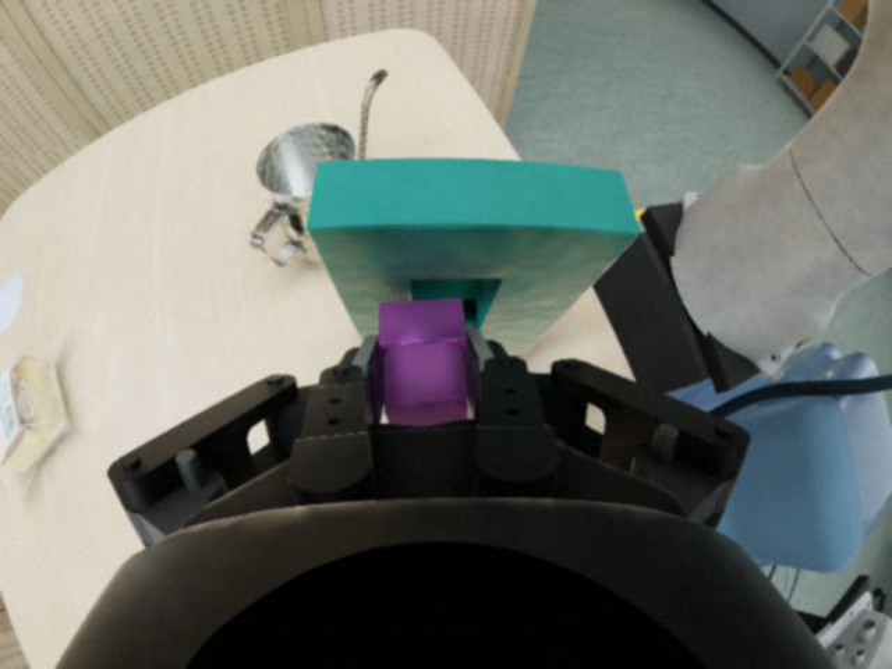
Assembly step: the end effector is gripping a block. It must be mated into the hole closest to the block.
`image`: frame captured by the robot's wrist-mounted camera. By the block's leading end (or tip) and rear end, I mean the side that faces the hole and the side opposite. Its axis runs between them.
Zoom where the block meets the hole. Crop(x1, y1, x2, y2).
crop(270, 210, 550, 490)
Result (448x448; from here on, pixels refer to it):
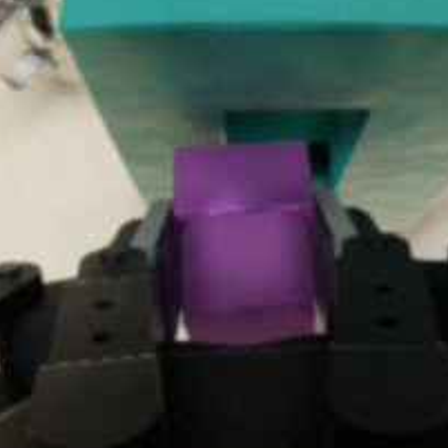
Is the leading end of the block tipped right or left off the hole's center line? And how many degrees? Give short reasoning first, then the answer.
Leading end at [244, 212]
30 mm back along its center line: [250, 317]
If it were straight, that would be at [248, 323]
The difference has a component of 3.7 px right
At about 3.94 px/mm, that's 3.7 / 3.94 = 0.9 mm
Its rear end leans asin(0.9 / 30) = 2° that way, so its leading end points left
Answer: 2 degrees left
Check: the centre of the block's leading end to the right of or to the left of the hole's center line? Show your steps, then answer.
Leading end at [244, 212], hole at [286, 161]
Gap along the axis ≈ 15.4 mm
Pushed straight in, it lands at [243, 159]
Its miss has a component of 43.2 px left
Scale that way ≈ 3.57 px/mm
Offset = 43.2 / 3.57 = 12.1 mm
Answer: left
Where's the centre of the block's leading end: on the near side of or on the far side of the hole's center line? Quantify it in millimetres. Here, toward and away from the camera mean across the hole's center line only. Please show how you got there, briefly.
Leading end at [244, 212], hole at [286, 161]
Gap along the axis ≈ 15.4 mm
Pushed straight in, it lands at [243, 159]
Its miss has a component of 3.4 px to the near side
Scale that way ≈ 1.27 px/mm
Offset = 3.4 / 1.27 = 2.7 mm
Answer: 2.7 mm to the near side
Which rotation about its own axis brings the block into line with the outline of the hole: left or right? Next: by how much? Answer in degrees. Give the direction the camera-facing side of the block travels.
2 degrees right
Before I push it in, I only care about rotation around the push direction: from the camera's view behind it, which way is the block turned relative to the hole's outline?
Counterclockwise
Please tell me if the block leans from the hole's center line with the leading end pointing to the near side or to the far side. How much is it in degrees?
14 degrees to the far side
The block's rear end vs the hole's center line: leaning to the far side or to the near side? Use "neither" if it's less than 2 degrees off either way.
near side
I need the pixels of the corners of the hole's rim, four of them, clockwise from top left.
[220, 110], [372, 109], [332, 196], [226, 198]
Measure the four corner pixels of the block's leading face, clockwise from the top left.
[173, 146], [306, 139], [296, 260], [200, 266]
